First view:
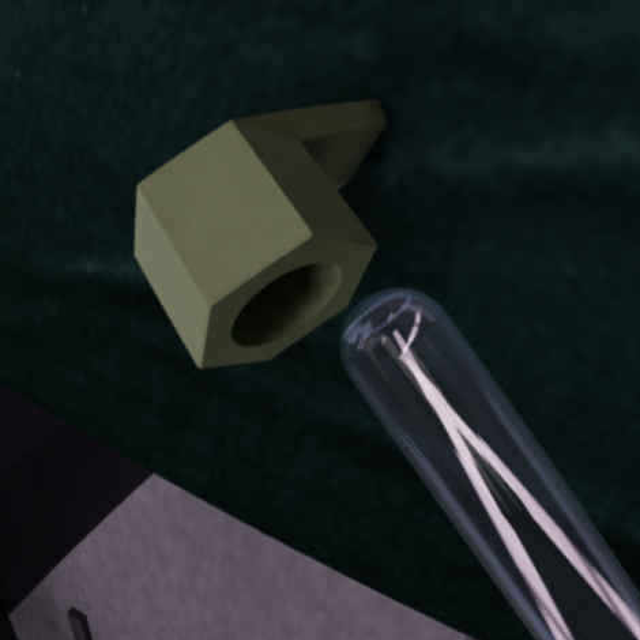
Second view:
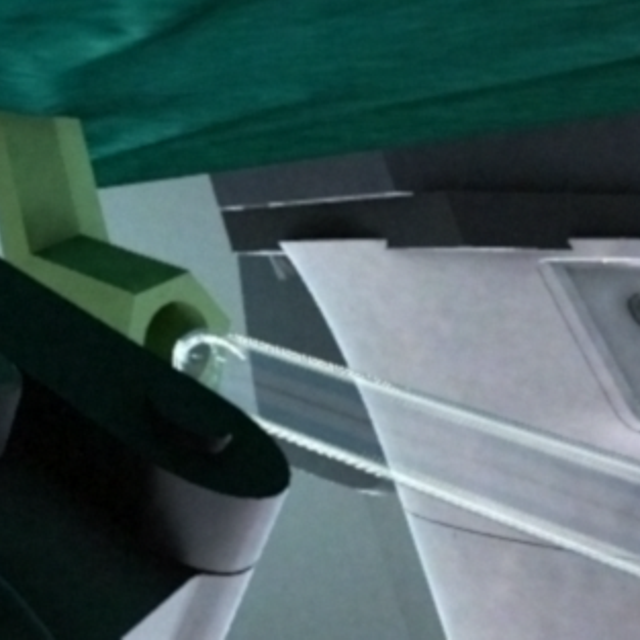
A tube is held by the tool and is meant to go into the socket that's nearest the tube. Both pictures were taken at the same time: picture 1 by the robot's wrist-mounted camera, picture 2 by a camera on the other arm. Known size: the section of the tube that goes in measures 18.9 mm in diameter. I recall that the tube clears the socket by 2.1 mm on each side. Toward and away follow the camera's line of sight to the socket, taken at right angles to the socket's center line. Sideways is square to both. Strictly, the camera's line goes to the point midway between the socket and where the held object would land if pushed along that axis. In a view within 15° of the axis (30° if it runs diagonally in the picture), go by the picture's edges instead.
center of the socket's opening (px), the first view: (287, 306)
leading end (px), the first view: (366, 300)
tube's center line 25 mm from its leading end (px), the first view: (452, 421)
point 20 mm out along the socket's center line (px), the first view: (345, 392)
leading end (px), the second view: (181, 356)
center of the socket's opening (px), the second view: (177, 345)
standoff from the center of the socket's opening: 10.8 mm
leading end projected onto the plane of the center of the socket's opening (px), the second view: (137, 337)
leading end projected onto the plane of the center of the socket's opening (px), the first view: (333, 254)

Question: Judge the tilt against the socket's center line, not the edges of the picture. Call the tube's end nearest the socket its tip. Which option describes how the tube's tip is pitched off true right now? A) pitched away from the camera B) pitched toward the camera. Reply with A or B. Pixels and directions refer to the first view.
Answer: B

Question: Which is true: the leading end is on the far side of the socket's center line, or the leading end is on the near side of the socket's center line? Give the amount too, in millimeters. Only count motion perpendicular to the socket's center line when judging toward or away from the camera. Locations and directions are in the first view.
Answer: 7.0 mm to the near side

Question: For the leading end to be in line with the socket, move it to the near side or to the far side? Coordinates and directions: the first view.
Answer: far side
